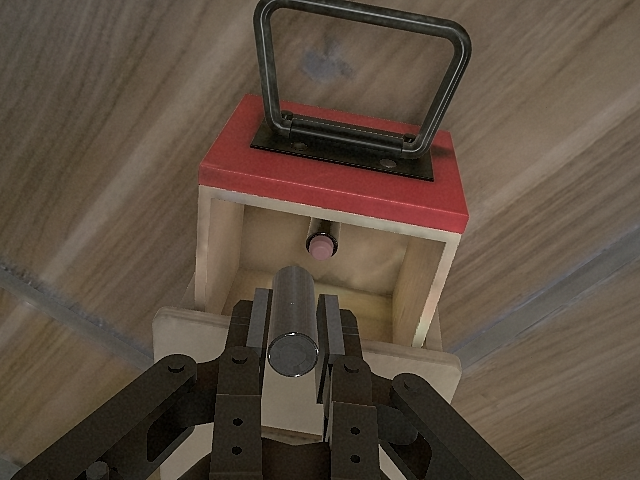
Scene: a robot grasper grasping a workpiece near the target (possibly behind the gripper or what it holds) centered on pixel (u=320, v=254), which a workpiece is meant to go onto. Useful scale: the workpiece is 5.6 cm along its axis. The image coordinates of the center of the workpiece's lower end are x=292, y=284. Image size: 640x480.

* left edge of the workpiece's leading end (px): x=271, y=281
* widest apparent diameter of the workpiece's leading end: 42 px
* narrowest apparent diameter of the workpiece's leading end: 38 px
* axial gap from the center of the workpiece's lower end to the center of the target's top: 2.82 cm
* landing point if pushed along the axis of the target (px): x=300, y=248
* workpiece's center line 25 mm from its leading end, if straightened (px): x=284, y=323
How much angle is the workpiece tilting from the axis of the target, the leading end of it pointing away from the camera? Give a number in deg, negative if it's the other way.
14
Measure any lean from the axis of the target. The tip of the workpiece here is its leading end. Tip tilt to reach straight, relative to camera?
14° toward the camera.
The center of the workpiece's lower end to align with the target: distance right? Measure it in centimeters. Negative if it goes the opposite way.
0.96
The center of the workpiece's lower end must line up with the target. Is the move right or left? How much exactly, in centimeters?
0.96 cm right
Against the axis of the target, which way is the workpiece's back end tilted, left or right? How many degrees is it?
6° right
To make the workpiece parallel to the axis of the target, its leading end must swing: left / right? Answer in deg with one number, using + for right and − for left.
6
